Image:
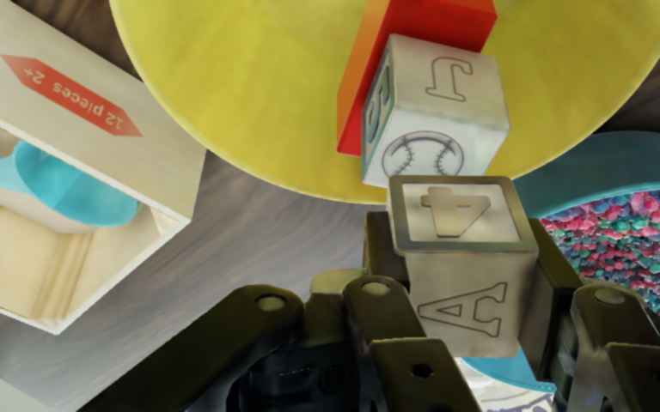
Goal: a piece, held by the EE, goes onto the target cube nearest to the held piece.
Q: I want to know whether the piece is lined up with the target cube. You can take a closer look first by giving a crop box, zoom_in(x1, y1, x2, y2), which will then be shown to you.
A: zoom_in(300, 70, 640, 410)
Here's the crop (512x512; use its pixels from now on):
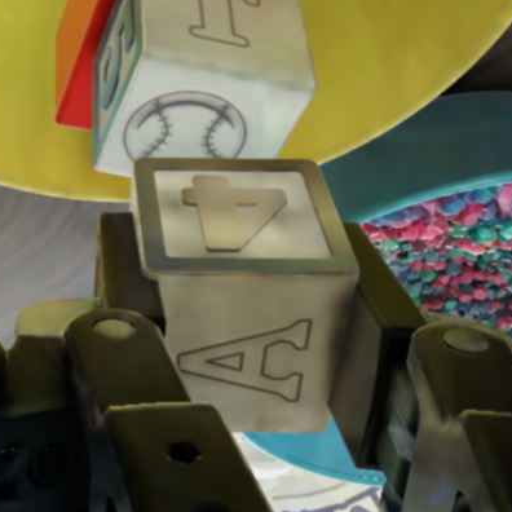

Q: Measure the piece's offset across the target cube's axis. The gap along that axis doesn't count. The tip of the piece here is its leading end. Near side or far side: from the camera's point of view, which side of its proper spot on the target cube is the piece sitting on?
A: Far side

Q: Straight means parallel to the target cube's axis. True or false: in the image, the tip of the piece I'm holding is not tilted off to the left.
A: False

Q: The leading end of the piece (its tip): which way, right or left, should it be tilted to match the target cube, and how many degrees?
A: Right, 4°

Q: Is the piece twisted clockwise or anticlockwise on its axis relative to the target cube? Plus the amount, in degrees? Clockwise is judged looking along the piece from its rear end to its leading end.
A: 14° anticlockwise

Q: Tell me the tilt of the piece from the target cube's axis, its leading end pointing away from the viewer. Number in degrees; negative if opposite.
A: 16

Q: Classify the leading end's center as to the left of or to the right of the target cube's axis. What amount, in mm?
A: 1 mm right

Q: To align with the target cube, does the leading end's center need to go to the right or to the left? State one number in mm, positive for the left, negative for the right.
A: 1

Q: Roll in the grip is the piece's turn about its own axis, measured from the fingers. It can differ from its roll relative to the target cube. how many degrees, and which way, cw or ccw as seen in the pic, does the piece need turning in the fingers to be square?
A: 3° cw
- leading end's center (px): (216, 235)
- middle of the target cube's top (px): (200, 133)
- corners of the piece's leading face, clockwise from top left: (131, 156), (317, 156), (293, 308), (124, 307)
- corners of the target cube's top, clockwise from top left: (141, 50), (320, 88), (250, 204), (90, 173)
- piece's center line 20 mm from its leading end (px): (233, 310)
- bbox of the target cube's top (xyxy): [90, 50, 320, 204]
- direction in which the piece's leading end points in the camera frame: [0.01, -0.53, 0.85]
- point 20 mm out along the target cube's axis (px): (208, 221)
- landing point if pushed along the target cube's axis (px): (209, 163)
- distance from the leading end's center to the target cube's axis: 8 mm
